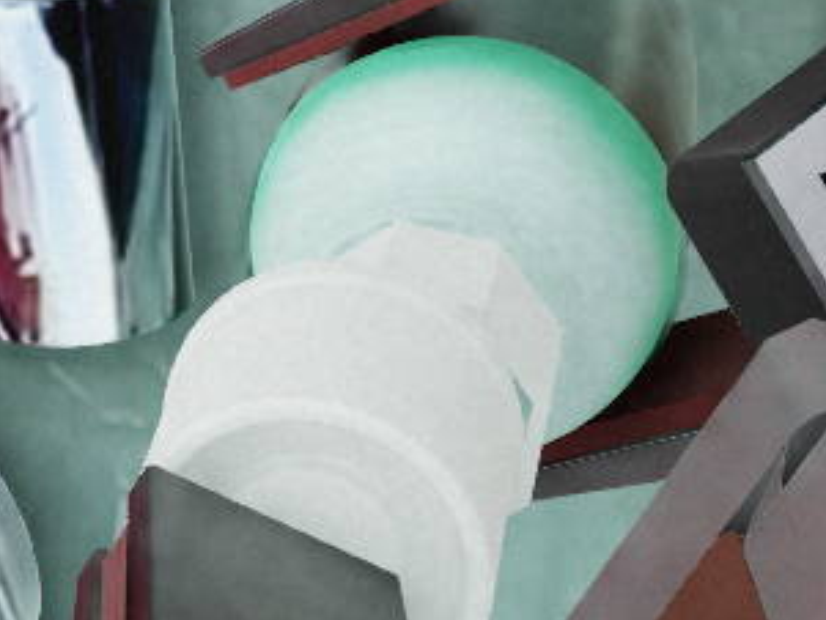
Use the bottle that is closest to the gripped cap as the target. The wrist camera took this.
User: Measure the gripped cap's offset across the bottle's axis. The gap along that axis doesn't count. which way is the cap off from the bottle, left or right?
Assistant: left
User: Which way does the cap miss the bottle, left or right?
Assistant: left
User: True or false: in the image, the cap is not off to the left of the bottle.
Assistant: False
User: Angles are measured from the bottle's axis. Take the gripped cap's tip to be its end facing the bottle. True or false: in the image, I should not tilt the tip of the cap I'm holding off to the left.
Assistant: True
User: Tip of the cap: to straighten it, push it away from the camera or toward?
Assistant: Away
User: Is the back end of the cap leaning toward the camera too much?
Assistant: No
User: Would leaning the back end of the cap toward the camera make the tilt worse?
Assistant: No
